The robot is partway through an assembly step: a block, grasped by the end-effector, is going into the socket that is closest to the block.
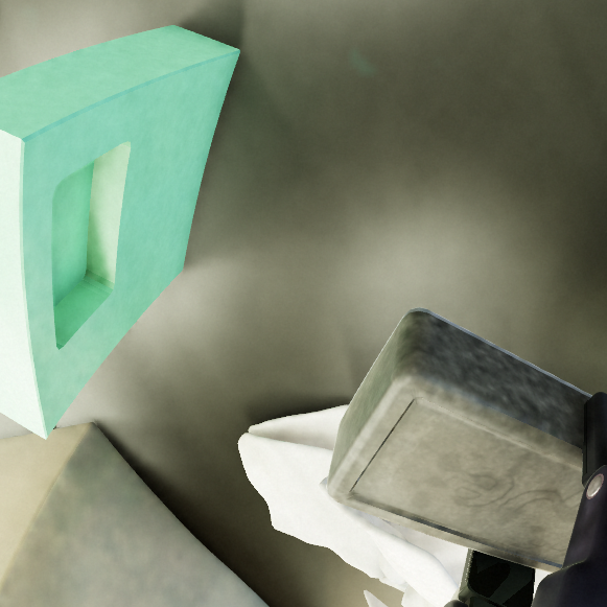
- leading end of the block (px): (361, 399)
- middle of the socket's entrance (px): (87, 247)
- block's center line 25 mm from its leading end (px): (445, 436)
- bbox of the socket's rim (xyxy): [53, 137, 132, 354]
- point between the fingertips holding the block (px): (559, 465)
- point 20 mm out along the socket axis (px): (143, 275)
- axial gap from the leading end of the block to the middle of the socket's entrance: 0.0883 m
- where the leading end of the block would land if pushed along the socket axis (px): (76, 265)
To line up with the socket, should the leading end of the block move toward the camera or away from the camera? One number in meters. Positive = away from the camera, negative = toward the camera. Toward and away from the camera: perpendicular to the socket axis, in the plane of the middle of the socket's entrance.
0.0021
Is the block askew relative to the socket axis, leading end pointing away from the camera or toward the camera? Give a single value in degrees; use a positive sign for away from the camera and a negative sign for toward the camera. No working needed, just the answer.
-4.9
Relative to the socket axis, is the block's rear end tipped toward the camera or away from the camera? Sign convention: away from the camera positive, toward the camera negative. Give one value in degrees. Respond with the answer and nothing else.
4.9
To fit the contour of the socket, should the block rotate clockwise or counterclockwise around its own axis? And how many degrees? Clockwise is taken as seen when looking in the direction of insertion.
counterclockwise, 5.5 deg
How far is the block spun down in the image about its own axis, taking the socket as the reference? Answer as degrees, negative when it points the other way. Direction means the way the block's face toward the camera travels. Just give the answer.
-5.5
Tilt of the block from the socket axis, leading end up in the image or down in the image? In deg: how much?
up, 1.3 deg
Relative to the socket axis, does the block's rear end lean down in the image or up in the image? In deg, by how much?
down, 1.3 deg
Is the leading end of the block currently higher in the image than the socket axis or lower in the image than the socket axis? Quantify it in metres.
lower, 0.0056 m
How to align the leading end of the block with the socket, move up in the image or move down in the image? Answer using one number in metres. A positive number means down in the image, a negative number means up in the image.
-0.0056
